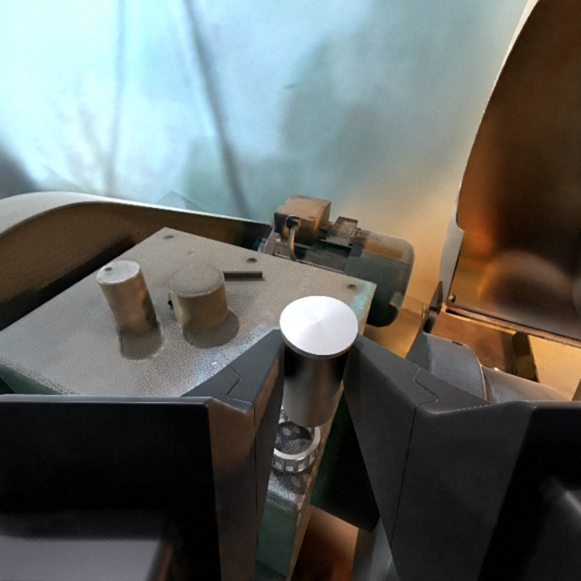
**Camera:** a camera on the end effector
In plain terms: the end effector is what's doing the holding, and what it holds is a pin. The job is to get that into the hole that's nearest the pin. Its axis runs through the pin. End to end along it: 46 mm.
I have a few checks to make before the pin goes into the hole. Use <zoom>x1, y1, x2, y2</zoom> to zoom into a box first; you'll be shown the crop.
<zoom>180, 260, 430, 510</zoom>
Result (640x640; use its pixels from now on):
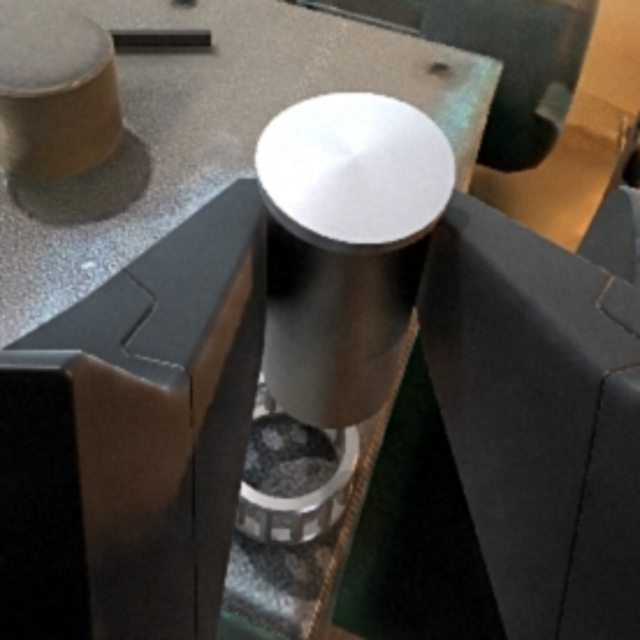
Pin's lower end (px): (328, 363)
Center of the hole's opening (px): (285, 434)
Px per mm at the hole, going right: 6.0
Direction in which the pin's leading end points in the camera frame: [-0.02, 0.73, 0.68]
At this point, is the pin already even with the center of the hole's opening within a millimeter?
No
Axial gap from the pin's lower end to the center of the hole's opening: 2.31 cm
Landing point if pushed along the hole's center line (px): (318, 439)
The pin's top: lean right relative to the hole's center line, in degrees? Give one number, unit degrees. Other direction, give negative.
0
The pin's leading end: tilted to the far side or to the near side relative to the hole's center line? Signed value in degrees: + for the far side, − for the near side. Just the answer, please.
3
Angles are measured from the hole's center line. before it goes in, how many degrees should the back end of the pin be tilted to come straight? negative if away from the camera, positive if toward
-3°
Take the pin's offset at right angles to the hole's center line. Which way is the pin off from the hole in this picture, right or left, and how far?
Right, 5.6 mm
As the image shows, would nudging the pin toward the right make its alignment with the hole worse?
Yes
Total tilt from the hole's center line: 3 deg
